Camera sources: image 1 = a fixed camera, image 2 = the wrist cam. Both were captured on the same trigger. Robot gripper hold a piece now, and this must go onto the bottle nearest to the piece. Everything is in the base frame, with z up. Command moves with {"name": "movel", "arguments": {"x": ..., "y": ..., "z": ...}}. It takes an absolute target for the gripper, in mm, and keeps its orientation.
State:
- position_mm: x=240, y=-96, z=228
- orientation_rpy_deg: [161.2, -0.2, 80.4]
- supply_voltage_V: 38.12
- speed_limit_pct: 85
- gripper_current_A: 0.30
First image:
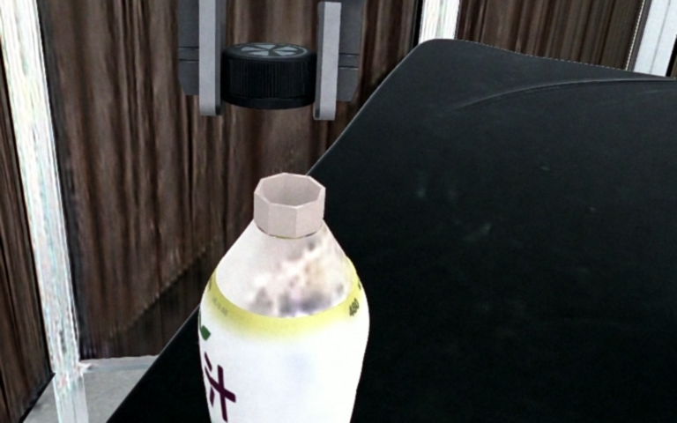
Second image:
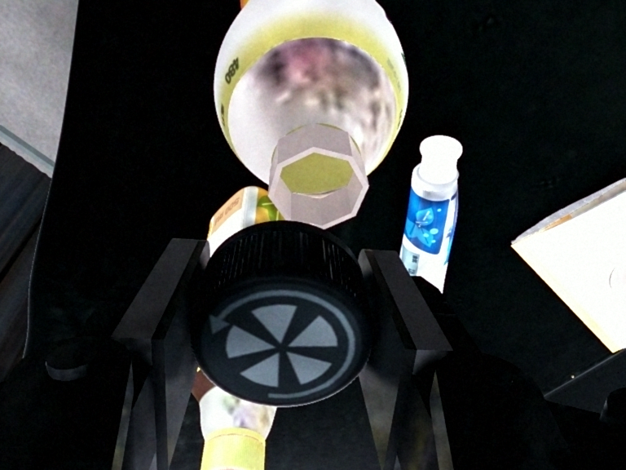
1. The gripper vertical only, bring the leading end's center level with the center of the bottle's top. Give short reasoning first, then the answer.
Now at x=240, y=-96, z=228
Move by x=0, y=0, z=-35
x: 240 + 0 = 240
y: -96 + 0 = -96
z: 228 - 35 = 193
Answer: {"name": "movel", "arguments": {"x": 240, "y": -96, "z": 193}}
